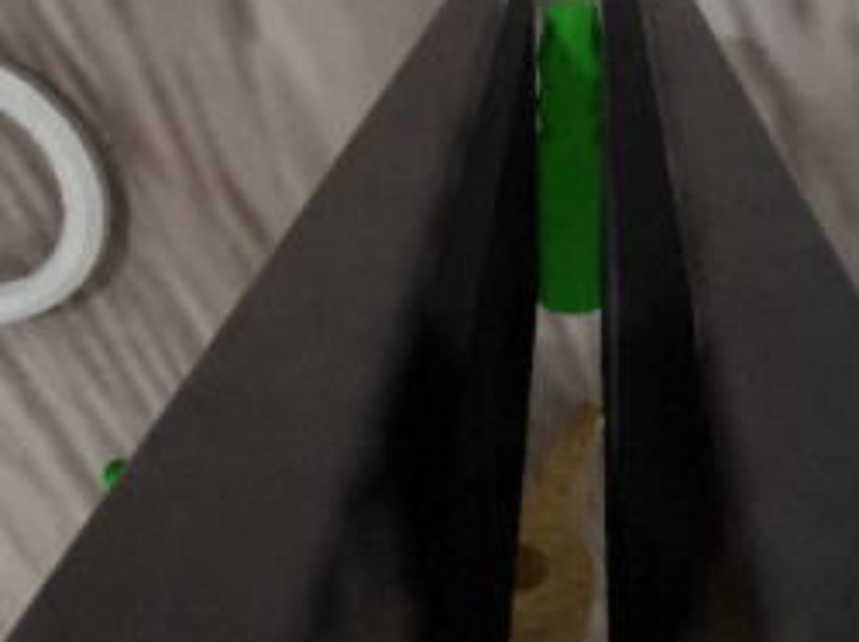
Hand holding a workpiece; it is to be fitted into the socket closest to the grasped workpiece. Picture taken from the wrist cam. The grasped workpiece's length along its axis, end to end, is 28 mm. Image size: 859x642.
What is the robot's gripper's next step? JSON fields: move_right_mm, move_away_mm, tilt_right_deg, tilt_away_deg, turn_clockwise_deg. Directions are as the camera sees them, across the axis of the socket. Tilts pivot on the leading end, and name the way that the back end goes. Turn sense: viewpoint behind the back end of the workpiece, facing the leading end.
{"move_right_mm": -1.6, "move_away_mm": -0.1, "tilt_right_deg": 9, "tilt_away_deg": 4, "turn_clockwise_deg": 0}
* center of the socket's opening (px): [513, 565]
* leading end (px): [573, 297]
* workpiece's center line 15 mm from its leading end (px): [572, 148]
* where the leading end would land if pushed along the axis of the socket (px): [528, 567]
